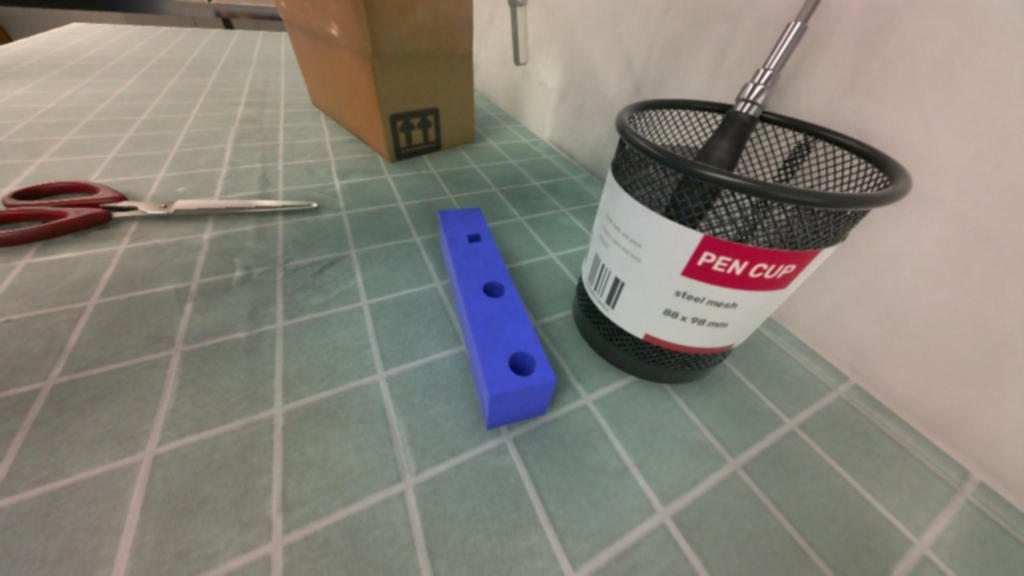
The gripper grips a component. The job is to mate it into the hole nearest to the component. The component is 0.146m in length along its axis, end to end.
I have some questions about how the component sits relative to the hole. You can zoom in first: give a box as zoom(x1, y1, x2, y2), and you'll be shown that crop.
zoom(320, 0, 780, 460)
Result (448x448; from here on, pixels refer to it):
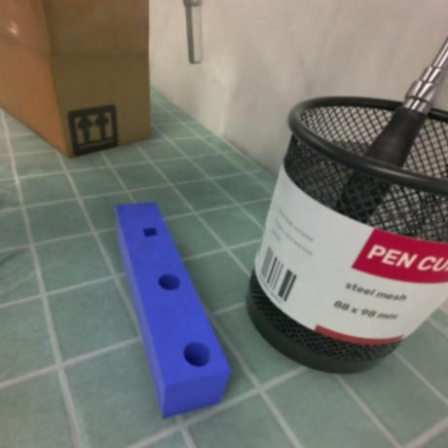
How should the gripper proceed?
Tilt the component's top 9° right and 6° towards the camera, pivoting on its leading end. Shift the component 3.1 mm left and 3.7 mm towards the camera. Then slide it straight in.
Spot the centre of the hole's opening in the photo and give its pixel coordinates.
[169, 281]
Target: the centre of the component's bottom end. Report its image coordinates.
[196, 63]
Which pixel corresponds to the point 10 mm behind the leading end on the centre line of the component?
[193, 18]
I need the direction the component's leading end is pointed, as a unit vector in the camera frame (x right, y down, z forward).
[0.07, 0.79, 0.61]
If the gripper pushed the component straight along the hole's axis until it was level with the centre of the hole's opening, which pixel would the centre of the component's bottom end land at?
[176, 277]
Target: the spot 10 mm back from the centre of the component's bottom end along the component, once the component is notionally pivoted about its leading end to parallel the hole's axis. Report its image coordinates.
[200, 18]
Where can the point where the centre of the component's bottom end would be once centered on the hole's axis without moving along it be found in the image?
[184, 64]
